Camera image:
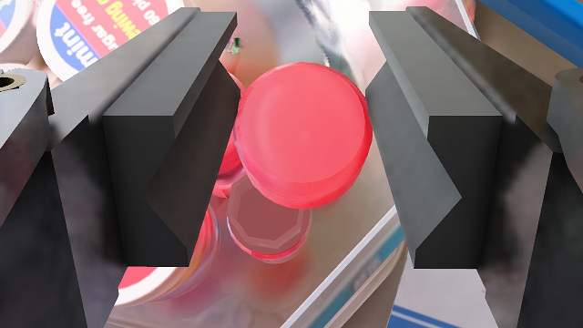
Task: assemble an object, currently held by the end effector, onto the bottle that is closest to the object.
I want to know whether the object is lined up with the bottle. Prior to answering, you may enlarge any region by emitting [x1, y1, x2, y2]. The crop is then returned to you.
[120, 30, 370, 280]
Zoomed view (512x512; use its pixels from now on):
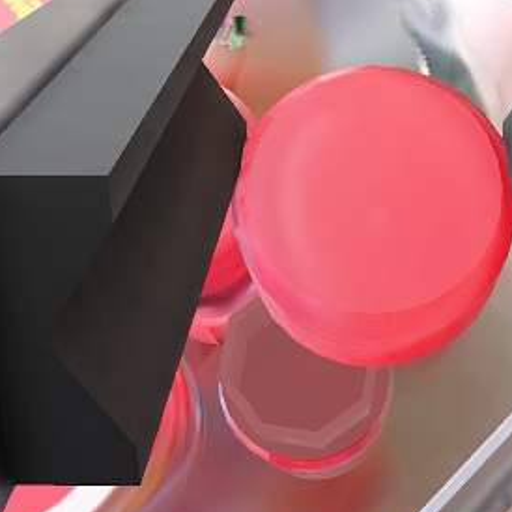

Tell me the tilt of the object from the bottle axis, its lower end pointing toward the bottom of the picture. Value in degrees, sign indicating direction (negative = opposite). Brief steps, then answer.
Lower end at (374, 242)
20 mm back along its center line: (374, 187)
If it were straight, that would be at (378, 195)
The difference has a component of 8.6 px toward the top of the picture
At about 9.9 px/mm, that's 8.6 / 9.9 = 0.9 mm
Its rear end leans asin(0.9 / 20) = 3° that way, so its lower end points toward the bottom of the picture
Final answer: 3

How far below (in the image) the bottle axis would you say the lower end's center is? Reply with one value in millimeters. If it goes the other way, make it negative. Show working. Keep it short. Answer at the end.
Lower end at (374, 242), bottle at (299, 360)
Gap along the axis ≈ 34.4 mm
Pushed straight on, it lands at (369, 297)
Its miss has a component of 62.8 px toward the top of the picture
Scale that way ≈ 6.92 px/mm
Offset = 62.8 / 6.92 = 9.1 mm
Final answer: -9.1
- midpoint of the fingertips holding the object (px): (374, 58)
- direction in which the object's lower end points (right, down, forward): [0.02, 0.24, 0.97]
